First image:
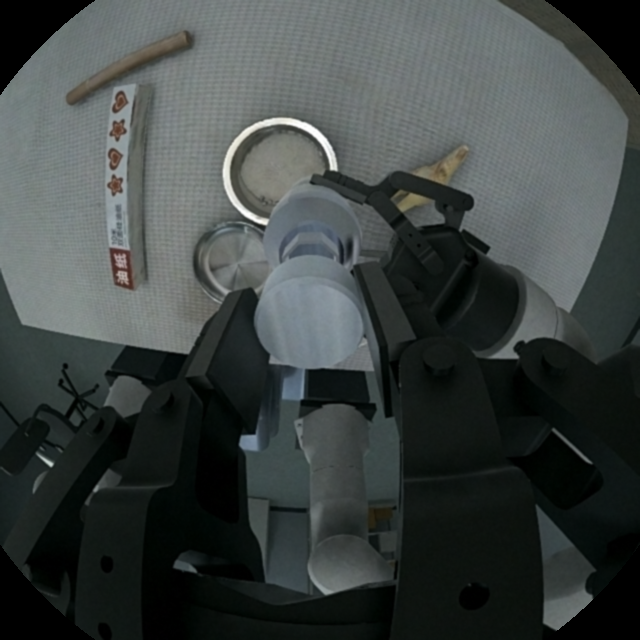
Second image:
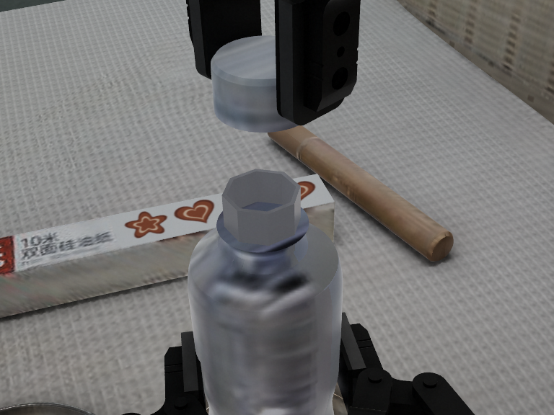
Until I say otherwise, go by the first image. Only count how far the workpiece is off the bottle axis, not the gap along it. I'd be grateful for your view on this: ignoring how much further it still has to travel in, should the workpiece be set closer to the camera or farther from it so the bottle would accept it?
farther
